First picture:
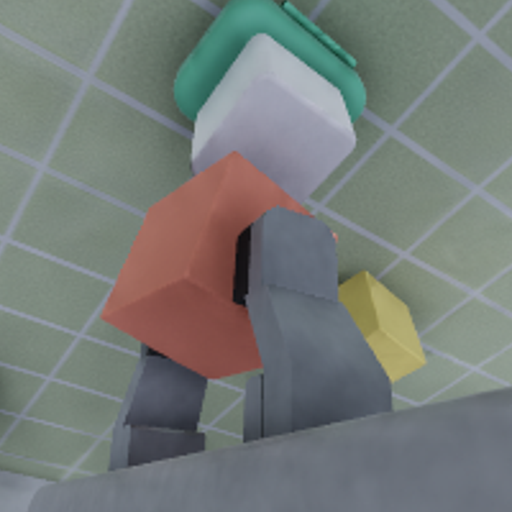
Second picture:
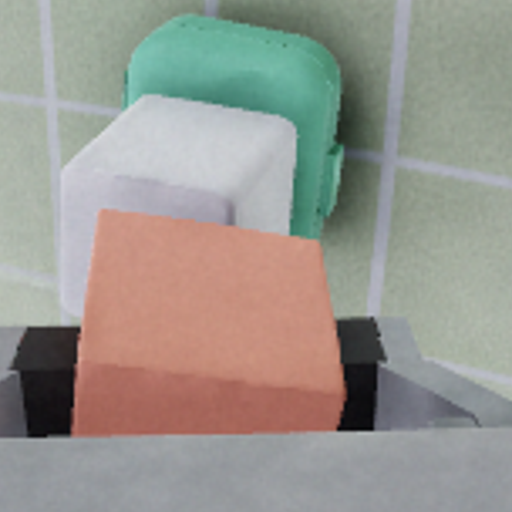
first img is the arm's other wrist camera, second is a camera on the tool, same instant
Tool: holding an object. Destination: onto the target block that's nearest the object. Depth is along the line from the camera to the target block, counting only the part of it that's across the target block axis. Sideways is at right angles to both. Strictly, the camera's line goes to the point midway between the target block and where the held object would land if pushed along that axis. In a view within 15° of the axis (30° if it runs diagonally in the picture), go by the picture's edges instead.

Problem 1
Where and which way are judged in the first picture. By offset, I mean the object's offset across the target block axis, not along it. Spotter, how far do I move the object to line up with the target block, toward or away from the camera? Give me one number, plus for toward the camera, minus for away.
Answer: +11 mm
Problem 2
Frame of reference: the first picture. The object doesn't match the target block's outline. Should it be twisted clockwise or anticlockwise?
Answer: anticlockwise
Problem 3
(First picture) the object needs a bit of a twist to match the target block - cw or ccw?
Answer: ccw
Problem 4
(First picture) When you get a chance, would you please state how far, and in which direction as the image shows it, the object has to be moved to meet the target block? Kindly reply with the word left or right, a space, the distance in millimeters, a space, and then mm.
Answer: right 10 mm
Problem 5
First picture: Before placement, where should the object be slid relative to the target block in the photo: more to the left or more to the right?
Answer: It should be slid more to the right.
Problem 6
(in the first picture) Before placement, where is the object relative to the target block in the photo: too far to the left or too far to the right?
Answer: It's too far to the left.
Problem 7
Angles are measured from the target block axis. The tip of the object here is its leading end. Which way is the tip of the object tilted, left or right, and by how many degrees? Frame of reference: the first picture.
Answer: Right, 18 degrees
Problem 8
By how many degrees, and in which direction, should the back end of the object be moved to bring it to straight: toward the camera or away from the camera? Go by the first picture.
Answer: 12°, toward the camera
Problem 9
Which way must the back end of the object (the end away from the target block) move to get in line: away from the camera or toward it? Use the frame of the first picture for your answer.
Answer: Toward it
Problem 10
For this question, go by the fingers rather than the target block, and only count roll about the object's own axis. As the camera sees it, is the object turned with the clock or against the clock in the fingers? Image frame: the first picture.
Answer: with
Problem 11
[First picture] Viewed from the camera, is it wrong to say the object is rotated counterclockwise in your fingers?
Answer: Yes
